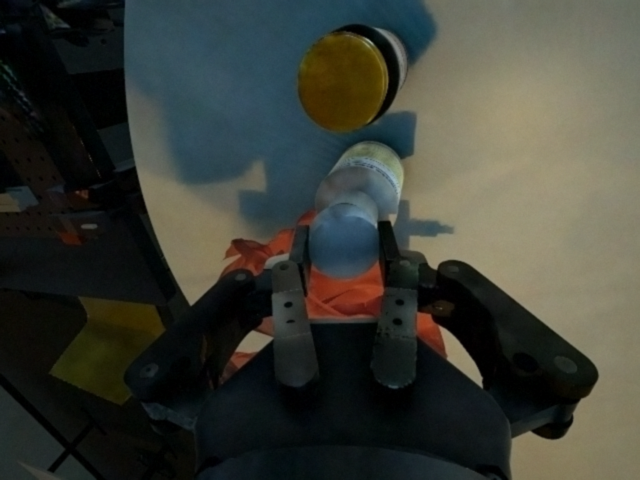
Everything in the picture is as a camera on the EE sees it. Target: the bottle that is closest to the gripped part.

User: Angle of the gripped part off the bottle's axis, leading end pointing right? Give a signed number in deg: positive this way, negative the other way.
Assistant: -16.1
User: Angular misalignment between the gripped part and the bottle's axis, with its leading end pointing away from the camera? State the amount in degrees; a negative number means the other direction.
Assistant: 10.4
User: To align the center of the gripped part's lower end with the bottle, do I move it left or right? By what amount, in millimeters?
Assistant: 0.1 mm right
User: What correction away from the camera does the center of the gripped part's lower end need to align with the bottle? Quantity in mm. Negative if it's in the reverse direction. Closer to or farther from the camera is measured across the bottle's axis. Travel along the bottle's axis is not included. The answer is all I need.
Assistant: -0.1
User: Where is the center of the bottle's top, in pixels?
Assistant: (346, 226)
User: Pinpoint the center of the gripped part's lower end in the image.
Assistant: (342, 236)
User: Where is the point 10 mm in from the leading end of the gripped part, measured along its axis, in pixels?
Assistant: (344, 244)
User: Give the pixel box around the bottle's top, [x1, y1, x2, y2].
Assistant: [322, 202, 372, 248]
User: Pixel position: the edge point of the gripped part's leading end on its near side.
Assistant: (354, 205)
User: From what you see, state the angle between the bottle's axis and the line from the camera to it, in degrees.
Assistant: 31.5
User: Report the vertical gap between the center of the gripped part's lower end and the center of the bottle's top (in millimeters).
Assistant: 11.2
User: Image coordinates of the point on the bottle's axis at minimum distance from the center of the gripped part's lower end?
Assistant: (342, 235)
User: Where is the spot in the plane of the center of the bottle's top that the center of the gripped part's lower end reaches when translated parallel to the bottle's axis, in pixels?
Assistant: (346, 226)
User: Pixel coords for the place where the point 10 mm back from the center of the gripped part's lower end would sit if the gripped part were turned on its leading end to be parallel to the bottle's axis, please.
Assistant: (338, 245)
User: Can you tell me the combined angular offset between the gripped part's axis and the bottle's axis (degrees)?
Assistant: 19.1
